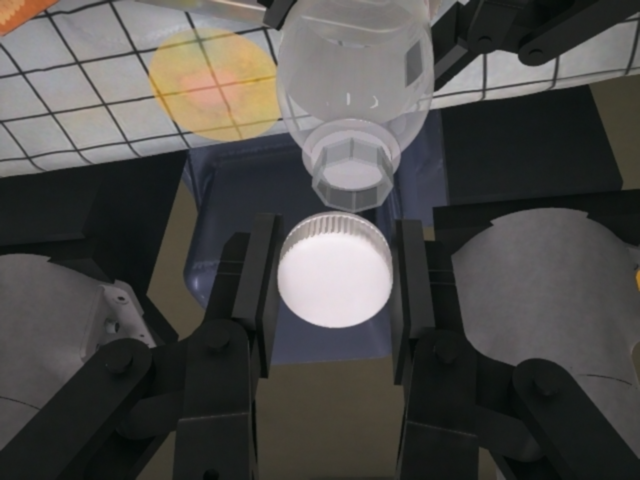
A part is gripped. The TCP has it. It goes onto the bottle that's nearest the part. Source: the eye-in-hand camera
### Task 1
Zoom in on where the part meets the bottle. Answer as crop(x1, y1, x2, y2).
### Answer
crop(200, 110, 440, 350)
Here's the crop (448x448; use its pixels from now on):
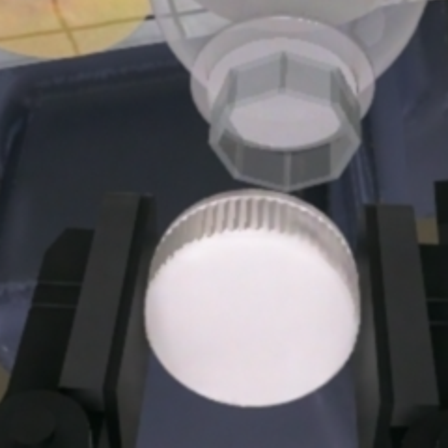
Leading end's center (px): (253, 277)
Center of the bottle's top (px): (284, 142)
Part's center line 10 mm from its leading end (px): (251, 317)
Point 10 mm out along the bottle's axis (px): (282, 188)
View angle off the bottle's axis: 46°
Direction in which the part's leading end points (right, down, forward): [0.06, -0.51, 0.86]
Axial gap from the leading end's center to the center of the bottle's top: 29 mm
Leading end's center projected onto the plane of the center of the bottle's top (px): (262, 133)

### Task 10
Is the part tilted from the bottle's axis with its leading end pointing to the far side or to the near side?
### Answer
Far side

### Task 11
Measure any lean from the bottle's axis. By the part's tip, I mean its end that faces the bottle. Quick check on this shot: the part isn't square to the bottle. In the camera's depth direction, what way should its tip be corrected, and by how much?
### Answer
Toward the camera, 21°

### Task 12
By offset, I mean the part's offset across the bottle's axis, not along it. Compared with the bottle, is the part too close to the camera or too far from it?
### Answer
Too close

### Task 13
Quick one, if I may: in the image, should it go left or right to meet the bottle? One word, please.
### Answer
right

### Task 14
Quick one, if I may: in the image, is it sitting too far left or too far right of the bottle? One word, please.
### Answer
left
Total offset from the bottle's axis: 4 mm
